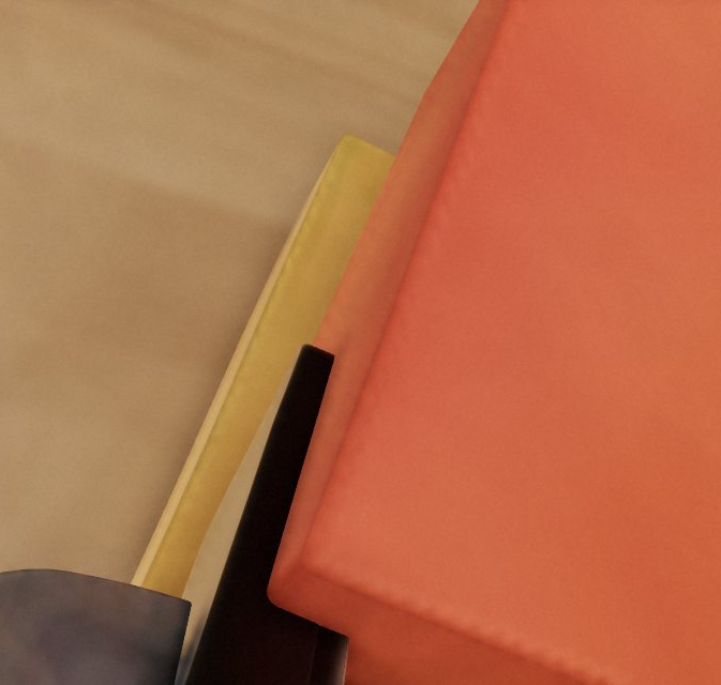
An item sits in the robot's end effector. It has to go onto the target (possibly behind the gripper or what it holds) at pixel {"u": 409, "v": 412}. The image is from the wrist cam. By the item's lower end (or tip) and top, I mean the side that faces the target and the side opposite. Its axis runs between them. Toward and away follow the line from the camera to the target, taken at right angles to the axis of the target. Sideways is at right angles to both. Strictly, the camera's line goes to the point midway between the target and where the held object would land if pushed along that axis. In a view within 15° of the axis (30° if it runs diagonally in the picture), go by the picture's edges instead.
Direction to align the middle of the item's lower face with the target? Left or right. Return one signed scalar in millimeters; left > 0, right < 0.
5.0

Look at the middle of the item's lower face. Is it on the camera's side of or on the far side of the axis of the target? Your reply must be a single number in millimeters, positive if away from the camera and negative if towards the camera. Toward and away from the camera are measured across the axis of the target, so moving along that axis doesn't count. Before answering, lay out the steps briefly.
Lower end at (480, 406), target at (409, 412)
Gap along the axis ≈ 10.2 mm
Pushed straight on, it lands at (439, 445)
Its miss has a component of 3.0 px towards the camera
Scale that way ≈ 7.4 px/mm
Offset = 3.0 / 7.4 = 0.4 mm
Final answer: -0.4

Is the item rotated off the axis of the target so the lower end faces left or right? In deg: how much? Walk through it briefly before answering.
Lower end at (480, 406)
30 mm back along its center line: (643, 243)
If it were straight, that would be at (649, 245)
The difference has a component of 6.1 px left
At about 12.44 px/mm, that's 6.1 / 12.44 = 0.5 mm
Its top leans asin(0.5 / 30) = 1° that way, so its lower end points right
Final answer: right, 1°

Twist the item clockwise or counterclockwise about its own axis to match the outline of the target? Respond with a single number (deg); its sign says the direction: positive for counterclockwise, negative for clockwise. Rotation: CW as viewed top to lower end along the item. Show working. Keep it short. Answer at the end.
Across its lower end, its midline runs from (318, 327) to (628, 478)
Matched to the target, that would run from (315, 333) to (629, 472)
So it's rolled about 2° clockwise
Final answer: 2
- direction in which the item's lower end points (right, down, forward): [-0.47, 0.49, 0.74]
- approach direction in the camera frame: [-0.48, 0.48, 0.73]
